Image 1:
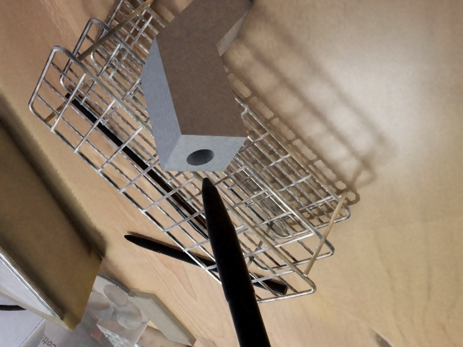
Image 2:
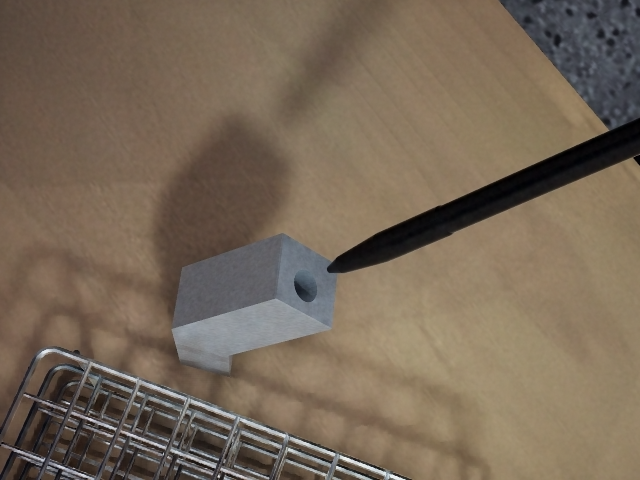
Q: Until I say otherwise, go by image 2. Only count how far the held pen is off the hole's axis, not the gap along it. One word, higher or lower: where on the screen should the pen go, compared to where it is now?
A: lower

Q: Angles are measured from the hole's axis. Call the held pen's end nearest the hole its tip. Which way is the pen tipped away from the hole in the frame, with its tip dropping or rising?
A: dropping

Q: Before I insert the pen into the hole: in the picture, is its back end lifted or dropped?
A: Lifted
